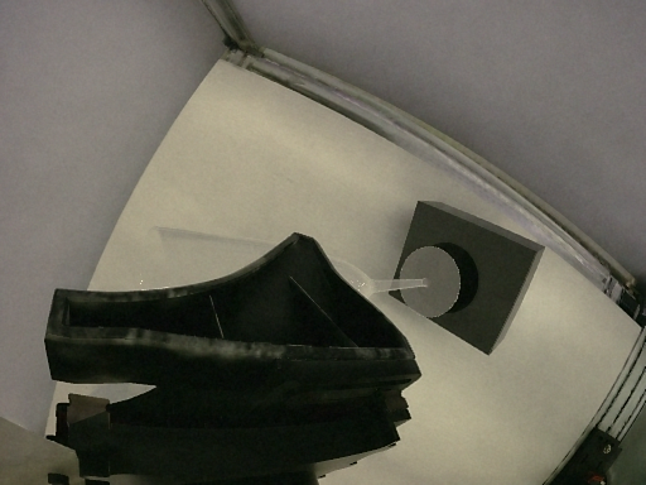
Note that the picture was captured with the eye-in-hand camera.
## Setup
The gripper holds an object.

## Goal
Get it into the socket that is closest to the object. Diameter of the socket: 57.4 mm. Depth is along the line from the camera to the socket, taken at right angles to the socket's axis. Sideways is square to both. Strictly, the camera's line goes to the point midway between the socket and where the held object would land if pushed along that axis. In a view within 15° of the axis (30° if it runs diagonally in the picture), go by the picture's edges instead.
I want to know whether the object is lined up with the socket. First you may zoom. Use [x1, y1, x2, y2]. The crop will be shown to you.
[330, 150, 560, 380]
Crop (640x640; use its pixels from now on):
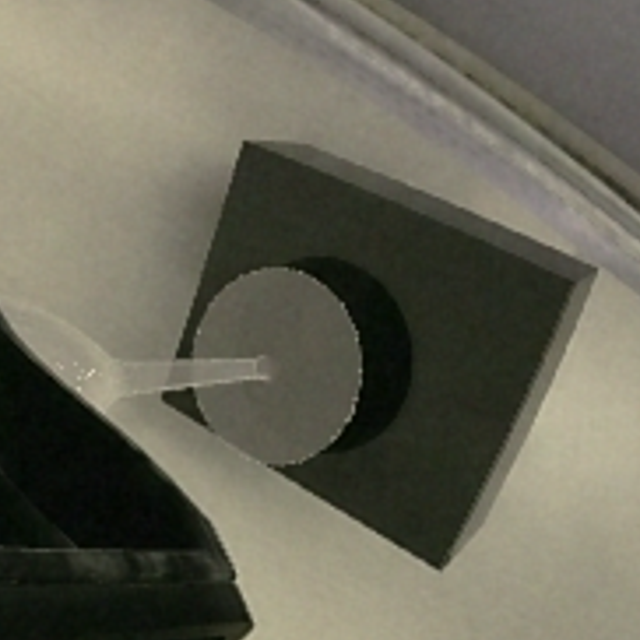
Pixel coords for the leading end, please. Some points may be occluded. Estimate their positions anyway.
(274, 366)
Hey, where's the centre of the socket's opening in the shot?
(320, 356)
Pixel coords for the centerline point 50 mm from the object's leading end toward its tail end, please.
(173, 374)
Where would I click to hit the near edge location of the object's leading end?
(357, 335)
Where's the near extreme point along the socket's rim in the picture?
(406, 323)
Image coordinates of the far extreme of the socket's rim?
(242, 385)
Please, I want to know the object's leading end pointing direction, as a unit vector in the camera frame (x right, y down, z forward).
[0.74, 0.05, 0.67]
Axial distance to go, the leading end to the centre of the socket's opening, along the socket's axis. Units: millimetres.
7.3 mm
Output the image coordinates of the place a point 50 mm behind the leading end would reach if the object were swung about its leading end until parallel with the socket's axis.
(178, 400)
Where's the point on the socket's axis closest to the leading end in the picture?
(309, 360)
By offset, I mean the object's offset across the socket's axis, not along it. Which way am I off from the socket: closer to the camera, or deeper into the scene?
Deeper into the scene.
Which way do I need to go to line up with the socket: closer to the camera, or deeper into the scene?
Closer to the camera.
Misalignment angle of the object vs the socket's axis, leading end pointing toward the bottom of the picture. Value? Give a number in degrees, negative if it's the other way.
7
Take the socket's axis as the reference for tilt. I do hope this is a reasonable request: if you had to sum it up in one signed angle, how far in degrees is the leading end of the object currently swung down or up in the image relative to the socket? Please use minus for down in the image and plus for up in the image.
-7°
